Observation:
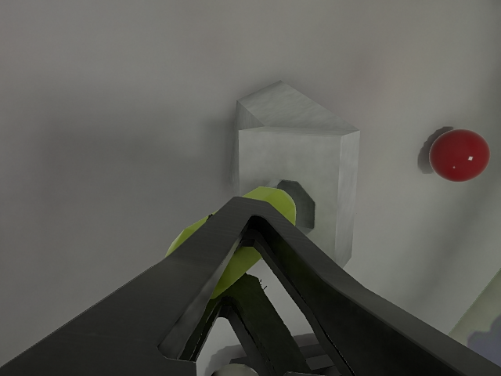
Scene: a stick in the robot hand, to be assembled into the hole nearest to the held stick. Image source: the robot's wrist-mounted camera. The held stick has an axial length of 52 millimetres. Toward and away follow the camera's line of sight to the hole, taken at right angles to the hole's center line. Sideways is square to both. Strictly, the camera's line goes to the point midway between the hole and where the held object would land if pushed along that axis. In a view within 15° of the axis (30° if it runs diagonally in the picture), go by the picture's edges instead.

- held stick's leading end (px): (279, 206)
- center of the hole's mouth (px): (284, 210)
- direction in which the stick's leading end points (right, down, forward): [0.52, -0.29, 0.80]
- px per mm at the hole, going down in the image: 2.8
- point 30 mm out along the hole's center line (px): (239, 238)
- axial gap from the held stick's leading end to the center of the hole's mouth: 1.2 mm
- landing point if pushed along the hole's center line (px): (280, 205)

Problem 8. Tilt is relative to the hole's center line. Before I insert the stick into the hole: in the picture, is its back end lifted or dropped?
Dropped

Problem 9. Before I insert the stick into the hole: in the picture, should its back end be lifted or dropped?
Lifted
